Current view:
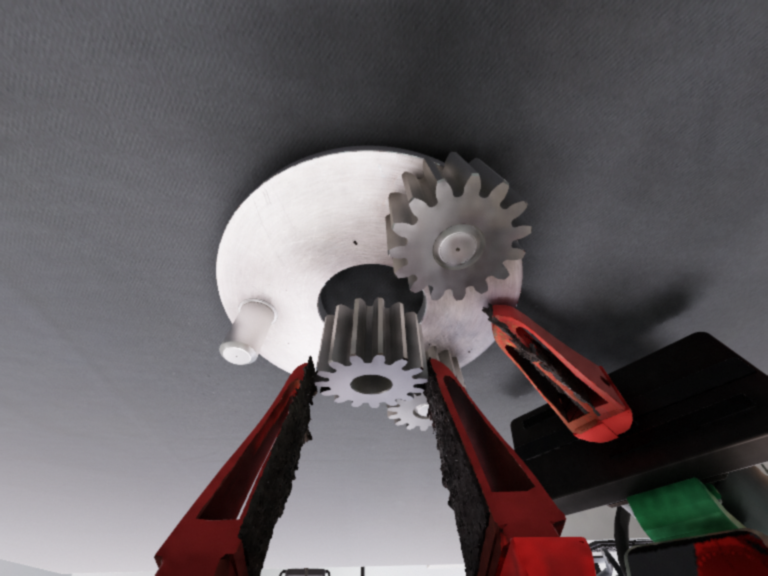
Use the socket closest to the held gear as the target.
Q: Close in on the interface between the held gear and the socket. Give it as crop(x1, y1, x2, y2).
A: crop(270, 220, 480, 430)
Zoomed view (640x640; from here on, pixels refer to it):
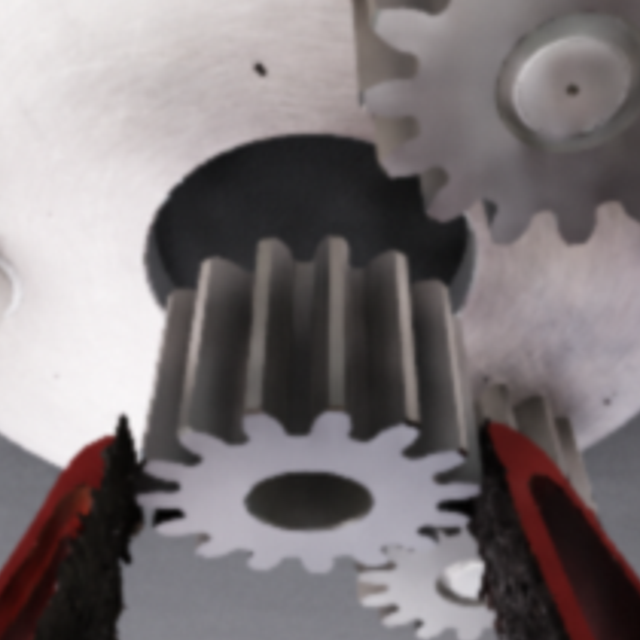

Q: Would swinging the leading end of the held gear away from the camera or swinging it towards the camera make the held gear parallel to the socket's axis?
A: Away

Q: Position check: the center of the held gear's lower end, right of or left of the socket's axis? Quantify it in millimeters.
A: 0.1 mm right
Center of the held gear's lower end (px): [312, 335]
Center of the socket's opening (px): [312, 273]
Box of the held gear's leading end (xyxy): [162, 233, 461, 414]
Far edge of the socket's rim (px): [311, 382]
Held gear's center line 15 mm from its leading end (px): [310, 428]
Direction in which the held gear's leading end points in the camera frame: [-0.01, -0.70, 0.71]
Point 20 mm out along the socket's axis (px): [311, 372]
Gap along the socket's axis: 12.8 mm
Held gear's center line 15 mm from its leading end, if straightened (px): [311, 420]
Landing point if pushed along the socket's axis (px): [313, 274]
